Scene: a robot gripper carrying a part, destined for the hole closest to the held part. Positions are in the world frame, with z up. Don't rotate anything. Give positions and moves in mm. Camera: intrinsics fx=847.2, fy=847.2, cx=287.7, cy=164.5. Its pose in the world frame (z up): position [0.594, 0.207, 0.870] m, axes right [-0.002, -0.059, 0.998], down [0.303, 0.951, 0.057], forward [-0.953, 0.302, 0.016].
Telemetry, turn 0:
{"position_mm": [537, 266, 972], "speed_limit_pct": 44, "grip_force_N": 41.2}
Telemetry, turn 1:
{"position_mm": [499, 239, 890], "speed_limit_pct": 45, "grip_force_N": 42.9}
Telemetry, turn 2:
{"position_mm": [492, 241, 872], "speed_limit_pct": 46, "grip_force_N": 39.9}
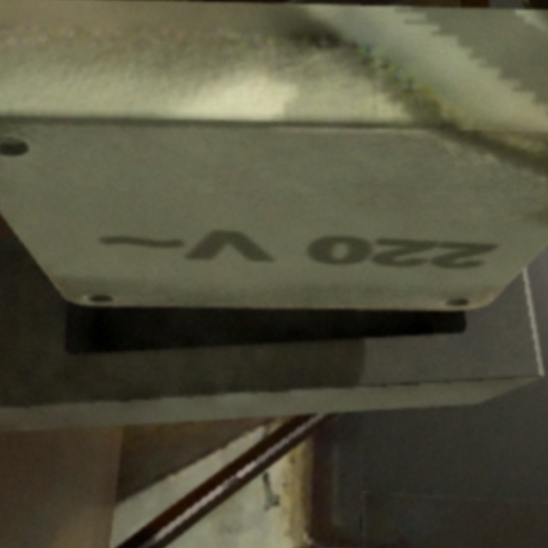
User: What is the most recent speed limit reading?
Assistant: 46%

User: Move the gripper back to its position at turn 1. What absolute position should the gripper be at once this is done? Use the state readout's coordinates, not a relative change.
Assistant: [499, 239, 890]

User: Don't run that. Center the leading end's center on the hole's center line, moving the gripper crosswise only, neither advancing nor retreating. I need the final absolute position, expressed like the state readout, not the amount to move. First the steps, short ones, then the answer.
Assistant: Now at [492, 241, 872]
Move by [2, 2, -2]
x: 492 + 2 = 494
y: 241 + 2 = 243
z: 872 - 2 = 870
=> [494, 243, 870]
